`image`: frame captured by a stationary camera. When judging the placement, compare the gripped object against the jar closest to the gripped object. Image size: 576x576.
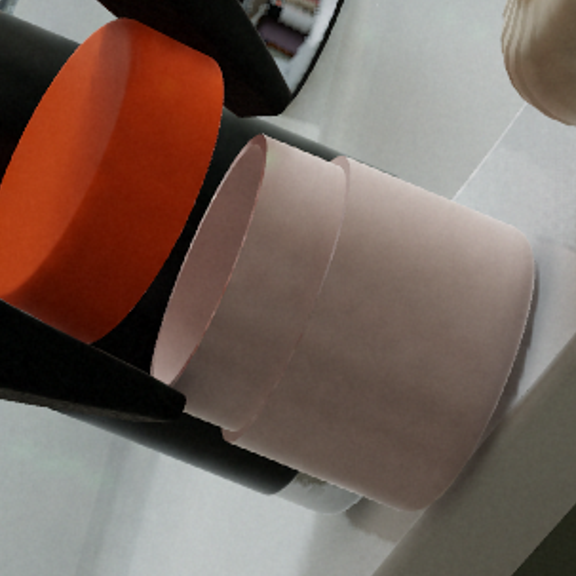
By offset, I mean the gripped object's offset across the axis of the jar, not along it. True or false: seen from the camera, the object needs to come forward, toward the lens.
False
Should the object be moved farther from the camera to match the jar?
Yes
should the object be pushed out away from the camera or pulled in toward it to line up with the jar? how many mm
pushed out away from the camera, 7.0 mm
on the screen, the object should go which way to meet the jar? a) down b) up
a
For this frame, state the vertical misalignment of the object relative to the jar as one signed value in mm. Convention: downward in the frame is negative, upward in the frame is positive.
+6.4 mm
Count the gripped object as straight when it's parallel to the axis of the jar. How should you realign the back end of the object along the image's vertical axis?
Tilt it down
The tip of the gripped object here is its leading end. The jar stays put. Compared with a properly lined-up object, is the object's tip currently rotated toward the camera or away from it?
The tip is rotated 8.4° away from the camera.
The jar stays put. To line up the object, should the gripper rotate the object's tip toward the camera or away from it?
Rotate the tip 8.4° toward the camera.
